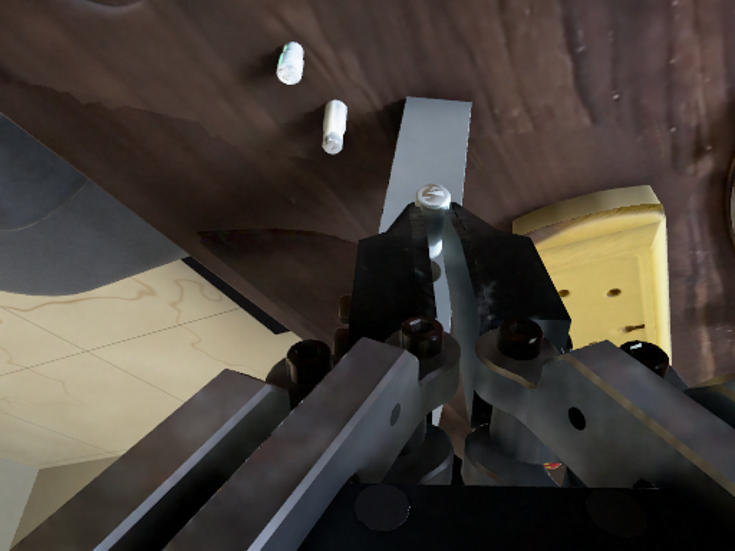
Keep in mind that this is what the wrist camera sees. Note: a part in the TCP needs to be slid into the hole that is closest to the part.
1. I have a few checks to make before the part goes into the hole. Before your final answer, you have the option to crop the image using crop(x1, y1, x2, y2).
crop(320, 180, 510, 370)
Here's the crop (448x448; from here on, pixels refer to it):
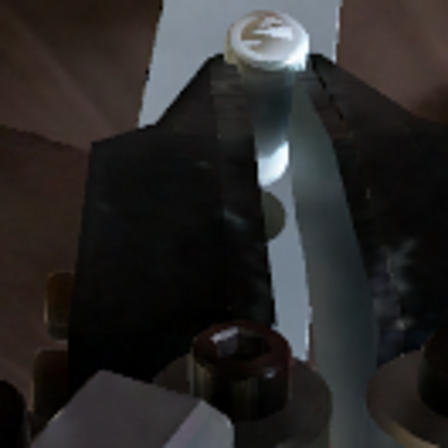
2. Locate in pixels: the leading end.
(255, 164)
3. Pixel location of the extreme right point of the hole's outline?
(286, 219)
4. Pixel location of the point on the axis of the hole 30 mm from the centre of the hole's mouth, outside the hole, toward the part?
(269, 44)
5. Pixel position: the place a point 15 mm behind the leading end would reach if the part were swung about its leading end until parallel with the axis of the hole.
(265, 69)
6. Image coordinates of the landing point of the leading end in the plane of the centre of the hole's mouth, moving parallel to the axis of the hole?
(244, 259)
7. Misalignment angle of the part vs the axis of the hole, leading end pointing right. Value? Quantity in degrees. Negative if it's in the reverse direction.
0.7
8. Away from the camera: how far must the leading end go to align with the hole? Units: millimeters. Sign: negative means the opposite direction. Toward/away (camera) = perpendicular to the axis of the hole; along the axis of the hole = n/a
7
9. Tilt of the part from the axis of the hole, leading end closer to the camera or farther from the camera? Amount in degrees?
Closer, 0.7 degrees
